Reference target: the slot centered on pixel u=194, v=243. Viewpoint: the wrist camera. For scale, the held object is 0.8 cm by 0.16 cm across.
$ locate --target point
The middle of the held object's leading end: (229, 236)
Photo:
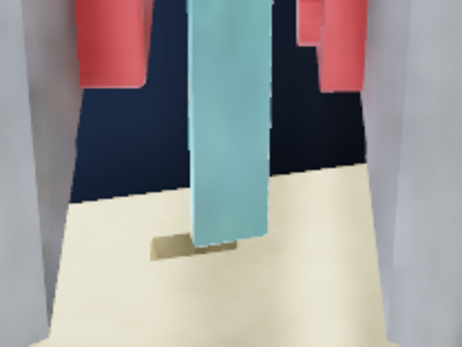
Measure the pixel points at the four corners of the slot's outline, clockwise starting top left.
(151, 237), (237, 225), (237, 249), (149, 261)
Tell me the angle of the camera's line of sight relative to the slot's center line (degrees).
50 degrees
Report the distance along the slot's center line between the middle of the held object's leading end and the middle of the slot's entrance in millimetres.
12.7 mm
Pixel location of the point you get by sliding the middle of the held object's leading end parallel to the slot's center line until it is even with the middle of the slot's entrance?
(246, 330)
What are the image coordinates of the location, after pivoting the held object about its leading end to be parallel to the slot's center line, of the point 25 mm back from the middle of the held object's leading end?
(194, 34)
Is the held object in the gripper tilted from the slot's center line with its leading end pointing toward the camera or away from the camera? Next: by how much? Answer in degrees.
Away, 8 degrees
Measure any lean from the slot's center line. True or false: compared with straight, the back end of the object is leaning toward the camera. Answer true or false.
true
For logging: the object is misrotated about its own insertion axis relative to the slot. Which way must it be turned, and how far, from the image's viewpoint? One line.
clockwise 10 degrees
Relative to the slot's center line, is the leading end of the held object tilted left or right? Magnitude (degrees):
Left, 7 degrees
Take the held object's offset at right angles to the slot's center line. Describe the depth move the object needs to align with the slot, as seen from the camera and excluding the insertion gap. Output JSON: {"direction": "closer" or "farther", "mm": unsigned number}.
{"direction": "farther", "mm": 15.3}
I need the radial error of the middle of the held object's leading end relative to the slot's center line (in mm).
15.9 mm
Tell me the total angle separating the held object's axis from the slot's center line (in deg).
11 degrees
